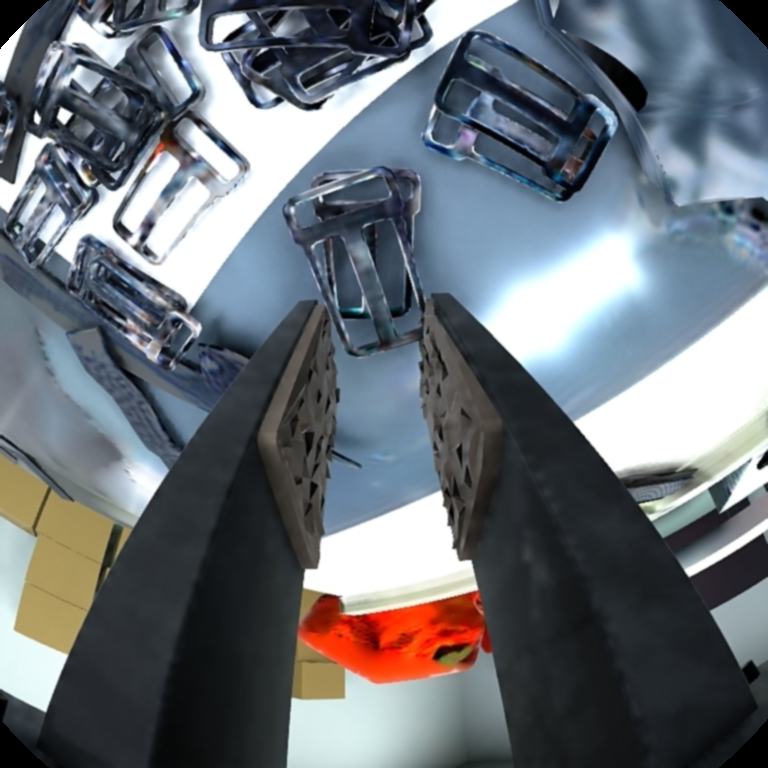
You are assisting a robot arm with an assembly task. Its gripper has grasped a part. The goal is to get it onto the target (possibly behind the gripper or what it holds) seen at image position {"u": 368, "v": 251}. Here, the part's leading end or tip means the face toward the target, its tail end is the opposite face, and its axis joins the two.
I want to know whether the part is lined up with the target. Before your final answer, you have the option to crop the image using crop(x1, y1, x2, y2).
crop(100, 60, 430, 390)
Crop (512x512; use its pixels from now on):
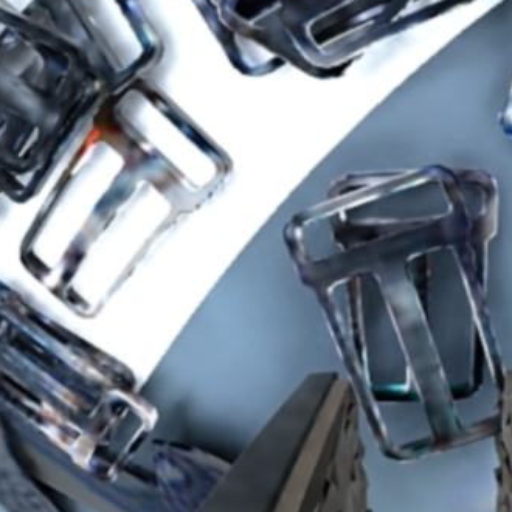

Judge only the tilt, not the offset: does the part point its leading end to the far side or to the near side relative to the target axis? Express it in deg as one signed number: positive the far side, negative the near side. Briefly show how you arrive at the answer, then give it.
If it were straight, the part would be seen about 25° from end-on
It's seen about 10° from end-on
Its tail end leans 25 - 10 = 15° to the near side, so its leading end points to the far side
=> 15
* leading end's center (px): (410, 320)
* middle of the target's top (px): (416, 297)
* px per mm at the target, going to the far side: 6.5
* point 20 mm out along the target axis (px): (415, 369)
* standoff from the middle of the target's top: 7.2 mm
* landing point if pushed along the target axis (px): (411, 298)
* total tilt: 15 deg
